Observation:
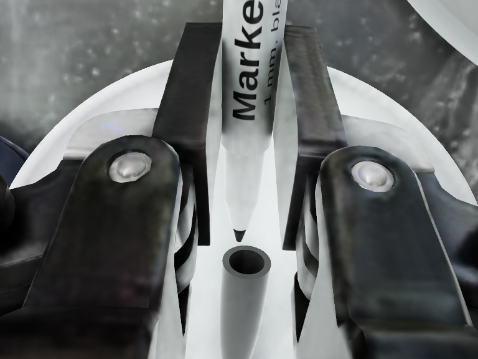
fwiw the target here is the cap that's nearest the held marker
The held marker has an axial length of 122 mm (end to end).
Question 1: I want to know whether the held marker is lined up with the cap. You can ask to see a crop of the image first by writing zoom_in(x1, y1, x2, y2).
zoom_in(170, 140, 350, 320)
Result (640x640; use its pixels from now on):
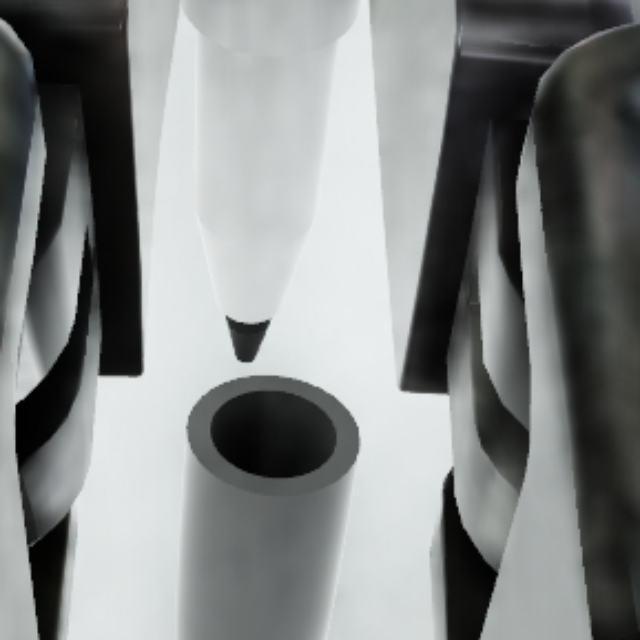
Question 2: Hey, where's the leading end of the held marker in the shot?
[245, 359]
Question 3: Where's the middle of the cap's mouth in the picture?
[273, 433]
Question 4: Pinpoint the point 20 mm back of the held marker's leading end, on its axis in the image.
[258, 171]
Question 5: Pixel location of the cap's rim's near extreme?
[269, 478]
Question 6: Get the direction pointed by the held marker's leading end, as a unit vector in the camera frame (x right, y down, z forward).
[-0.04, 0.71, 0.70]
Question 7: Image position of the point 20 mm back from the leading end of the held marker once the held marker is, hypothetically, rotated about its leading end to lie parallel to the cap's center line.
[268, 132]
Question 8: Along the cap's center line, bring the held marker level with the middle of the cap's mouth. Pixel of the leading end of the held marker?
[241, 397]
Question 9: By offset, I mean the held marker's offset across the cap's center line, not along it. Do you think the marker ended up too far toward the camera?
No
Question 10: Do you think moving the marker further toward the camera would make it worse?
No
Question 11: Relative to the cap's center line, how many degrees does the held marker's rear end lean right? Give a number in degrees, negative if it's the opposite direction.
-1
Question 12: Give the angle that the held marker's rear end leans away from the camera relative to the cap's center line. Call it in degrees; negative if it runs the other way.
-12
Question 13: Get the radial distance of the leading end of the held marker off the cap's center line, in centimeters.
0.44
